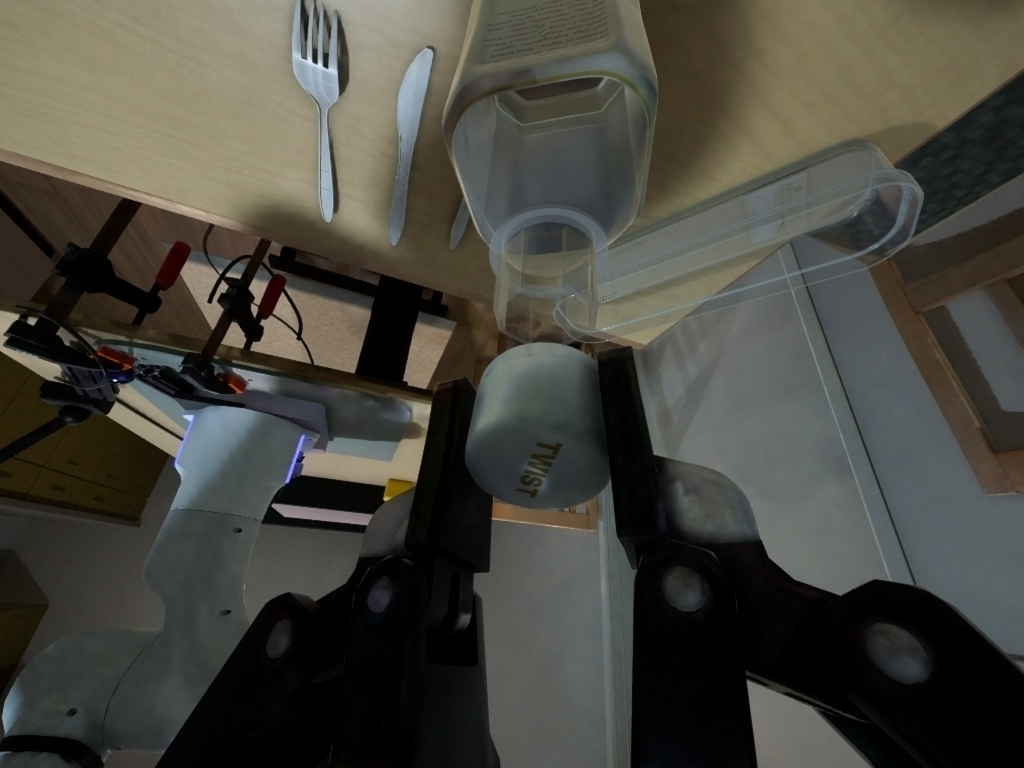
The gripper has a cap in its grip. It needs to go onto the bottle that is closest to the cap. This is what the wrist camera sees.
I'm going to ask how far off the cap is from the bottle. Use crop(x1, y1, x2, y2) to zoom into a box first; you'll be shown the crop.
crop(400, 270, 720, 590)
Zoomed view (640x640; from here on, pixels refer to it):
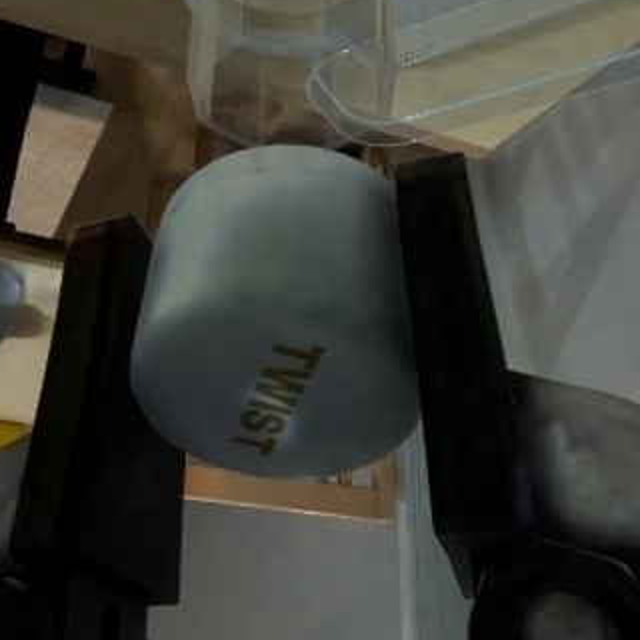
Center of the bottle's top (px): (290, 98)
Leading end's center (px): (287, 255)
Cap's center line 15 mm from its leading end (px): (277, 350)
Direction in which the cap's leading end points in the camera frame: [0.13, -0.64, 0.75]
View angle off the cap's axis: 42°
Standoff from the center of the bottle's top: 18.7 mm
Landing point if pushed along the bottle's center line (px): (291, 125)
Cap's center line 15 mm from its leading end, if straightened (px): (283, 378)
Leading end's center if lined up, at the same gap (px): (286, 233)
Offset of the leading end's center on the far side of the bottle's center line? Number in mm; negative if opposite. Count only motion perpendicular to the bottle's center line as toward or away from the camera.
5.8
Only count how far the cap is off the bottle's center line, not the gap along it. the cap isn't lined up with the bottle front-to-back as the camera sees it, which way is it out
back, away from the camera
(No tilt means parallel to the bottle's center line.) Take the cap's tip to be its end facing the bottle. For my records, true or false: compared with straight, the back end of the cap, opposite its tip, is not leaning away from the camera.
True
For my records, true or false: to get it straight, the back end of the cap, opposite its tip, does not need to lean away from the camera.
False
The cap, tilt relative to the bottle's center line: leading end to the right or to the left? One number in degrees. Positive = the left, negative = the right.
-3
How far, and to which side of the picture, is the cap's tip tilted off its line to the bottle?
3° to the right
